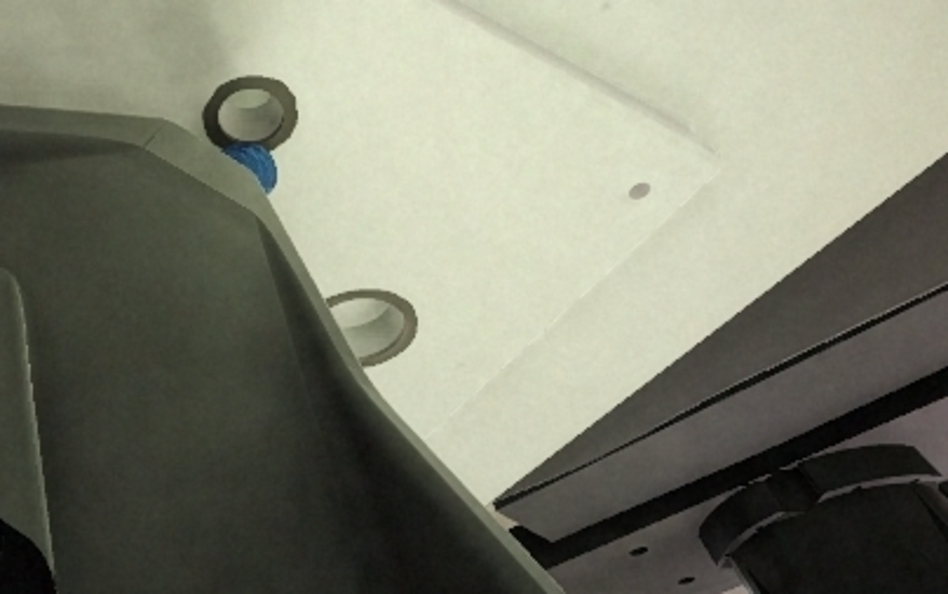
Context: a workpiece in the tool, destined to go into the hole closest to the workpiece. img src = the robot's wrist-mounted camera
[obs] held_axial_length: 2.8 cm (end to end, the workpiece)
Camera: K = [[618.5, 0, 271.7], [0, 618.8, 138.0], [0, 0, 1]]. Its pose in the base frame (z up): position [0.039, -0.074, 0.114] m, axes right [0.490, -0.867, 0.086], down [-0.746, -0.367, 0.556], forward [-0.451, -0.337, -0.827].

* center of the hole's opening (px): (251, 117)
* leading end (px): (247, 172)
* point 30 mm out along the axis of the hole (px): (269, 286)
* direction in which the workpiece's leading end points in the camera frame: [0.29, -0.16, 0.94]
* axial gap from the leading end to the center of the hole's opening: 5 mm
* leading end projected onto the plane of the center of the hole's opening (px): (245, 152)

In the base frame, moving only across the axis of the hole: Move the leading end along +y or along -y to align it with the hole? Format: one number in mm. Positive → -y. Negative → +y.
-2

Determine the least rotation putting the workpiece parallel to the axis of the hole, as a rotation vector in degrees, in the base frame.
[31, -10, 0]

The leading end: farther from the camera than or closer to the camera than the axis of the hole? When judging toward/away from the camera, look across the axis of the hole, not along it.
farther

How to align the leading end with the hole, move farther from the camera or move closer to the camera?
closer

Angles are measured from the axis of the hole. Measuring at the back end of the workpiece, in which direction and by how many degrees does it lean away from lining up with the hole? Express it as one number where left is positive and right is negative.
+20°

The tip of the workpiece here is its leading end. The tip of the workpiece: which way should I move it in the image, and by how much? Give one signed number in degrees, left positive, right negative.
20°

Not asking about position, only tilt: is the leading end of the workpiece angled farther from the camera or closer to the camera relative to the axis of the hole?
farther

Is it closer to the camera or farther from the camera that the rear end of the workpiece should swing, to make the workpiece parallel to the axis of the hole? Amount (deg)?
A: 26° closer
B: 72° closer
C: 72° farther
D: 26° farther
D

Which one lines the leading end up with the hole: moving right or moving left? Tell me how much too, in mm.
1 mm right
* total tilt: 32°
